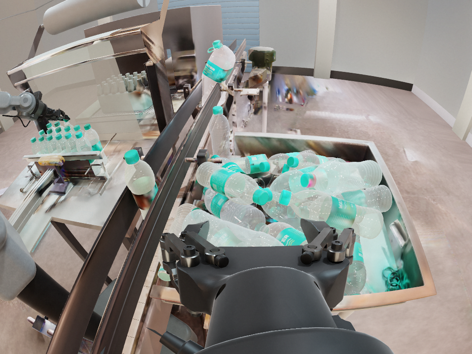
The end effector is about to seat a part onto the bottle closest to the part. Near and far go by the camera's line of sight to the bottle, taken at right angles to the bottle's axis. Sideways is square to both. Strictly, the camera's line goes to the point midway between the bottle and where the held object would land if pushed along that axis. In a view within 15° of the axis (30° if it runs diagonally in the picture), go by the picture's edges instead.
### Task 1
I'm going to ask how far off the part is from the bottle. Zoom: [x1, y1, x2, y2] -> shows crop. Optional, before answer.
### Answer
[20, 70, 120, 170]
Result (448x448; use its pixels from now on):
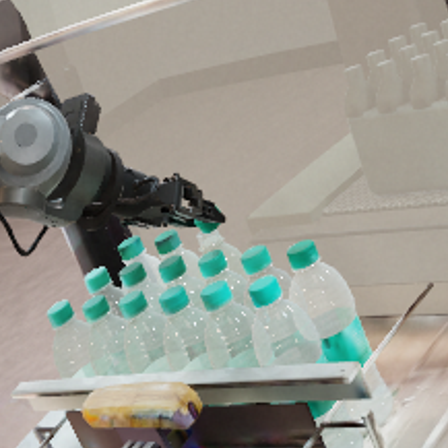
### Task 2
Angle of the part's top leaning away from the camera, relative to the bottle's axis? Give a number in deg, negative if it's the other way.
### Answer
-17
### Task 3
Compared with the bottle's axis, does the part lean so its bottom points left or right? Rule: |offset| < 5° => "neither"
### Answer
right
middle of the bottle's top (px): [206, 231]
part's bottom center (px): [212, 223]
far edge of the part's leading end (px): [208, 216]
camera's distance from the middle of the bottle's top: 131.3 cm
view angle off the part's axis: 58°
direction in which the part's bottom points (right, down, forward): [0.05, 0.45, 0.89]
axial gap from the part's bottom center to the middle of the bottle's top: 8.7 mm
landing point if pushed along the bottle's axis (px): [215, 229]
